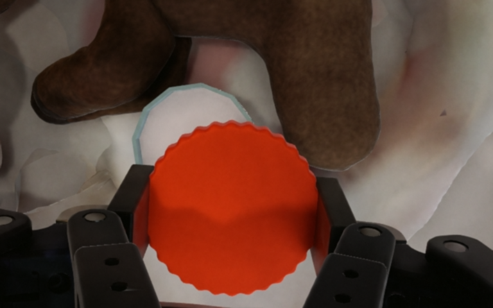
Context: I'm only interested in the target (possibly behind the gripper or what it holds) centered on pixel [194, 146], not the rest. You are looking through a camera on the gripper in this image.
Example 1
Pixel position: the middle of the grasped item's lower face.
(232, 205)

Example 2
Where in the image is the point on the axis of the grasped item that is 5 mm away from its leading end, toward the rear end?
(231, 210)

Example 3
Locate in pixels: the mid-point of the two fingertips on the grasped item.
(231, 200)

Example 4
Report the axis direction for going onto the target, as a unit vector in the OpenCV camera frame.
[0.06, -0.06, 1.00]

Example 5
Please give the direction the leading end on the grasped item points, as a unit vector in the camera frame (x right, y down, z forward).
[-0.01, -0.19, 0.98]

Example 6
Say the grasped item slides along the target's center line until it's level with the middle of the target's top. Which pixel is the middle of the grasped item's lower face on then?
(240, 190)

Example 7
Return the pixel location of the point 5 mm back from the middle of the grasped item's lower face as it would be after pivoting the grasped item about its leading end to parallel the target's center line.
(230, 207)

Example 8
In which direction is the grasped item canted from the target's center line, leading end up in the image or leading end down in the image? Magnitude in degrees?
up, 8°

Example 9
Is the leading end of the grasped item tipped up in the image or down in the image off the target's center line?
up

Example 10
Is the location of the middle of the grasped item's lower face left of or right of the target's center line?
right

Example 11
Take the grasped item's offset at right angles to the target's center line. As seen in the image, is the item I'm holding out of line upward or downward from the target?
downward

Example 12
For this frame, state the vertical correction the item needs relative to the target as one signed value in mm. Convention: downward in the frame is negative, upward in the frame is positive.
+16.0 mm

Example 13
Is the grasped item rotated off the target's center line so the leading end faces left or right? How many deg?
left, 4°
